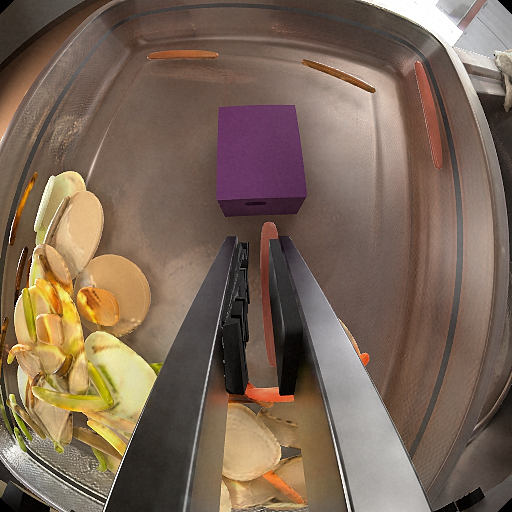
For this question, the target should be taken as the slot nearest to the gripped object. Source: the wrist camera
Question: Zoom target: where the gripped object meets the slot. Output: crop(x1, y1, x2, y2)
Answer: crop(210, 170, 310, 270)
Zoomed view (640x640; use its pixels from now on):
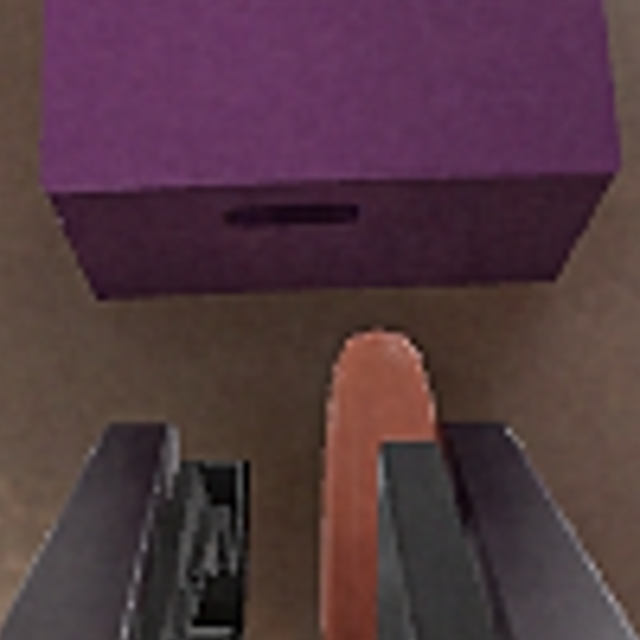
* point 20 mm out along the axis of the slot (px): [307, 545]
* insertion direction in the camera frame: [-0.04, -0.99, 0.11]
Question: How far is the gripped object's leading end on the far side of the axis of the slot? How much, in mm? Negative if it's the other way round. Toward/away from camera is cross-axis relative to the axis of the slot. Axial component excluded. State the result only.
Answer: -1.4
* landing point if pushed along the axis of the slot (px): [369, 204]
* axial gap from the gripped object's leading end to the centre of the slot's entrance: 7.9 mm
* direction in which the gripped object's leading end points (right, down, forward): [-0.05, -0.99, 0.09]
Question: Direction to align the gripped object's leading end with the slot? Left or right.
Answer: left
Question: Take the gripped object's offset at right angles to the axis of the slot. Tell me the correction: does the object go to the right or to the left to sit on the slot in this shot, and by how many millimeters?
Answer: To the left, 4.6 millimeters
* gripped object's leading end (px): [376, 331]
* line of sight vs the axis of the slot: 71°
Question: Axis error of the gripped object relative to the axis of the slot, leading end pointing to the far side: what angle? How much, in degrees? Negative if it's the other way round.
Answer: -1
